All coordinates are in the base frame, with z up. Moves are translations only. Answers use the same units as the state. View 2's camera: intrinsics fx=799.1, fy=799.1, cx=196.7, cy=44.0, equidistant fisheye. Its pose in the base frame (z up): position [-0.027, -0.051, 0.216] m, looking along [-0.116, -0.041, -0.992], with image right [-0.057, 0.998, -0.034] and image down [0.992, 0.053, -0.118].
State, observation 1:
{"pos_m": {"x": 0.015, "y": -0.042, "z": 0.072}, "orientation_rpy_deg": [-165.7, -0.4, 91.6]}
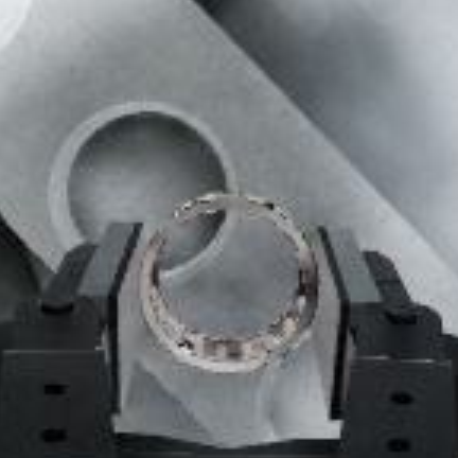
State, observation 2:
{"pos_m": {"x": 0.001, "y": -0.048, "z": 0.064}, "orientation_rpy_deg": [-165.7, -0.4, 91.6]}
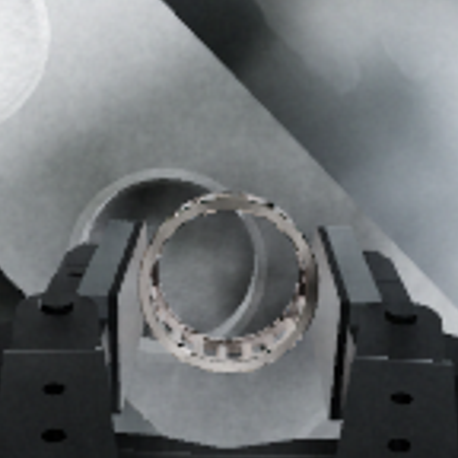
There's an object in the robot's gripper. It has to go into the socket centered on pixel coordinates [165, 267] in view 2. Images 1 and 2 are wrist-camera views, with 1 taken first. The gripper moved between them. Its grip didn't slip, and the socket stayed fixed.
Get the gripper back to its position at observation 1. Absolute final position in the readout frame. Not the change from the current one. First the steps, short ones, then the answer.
Now at {"x": 0.001, "y": -0.048, "z": 0.064}
Move by {"x": 0.014, "y": 0.006, "z": 0.008}
x: 0.001 + 0.014 = 0.015
y: -0.048 + 0.006 = -0.042
z: 0.064 + 0.008 = 0.072
So: {"x": 0.015, "y": -0.042, "z": 0.072}
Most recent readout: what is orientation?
[-165.7, -0.4, 91.6]
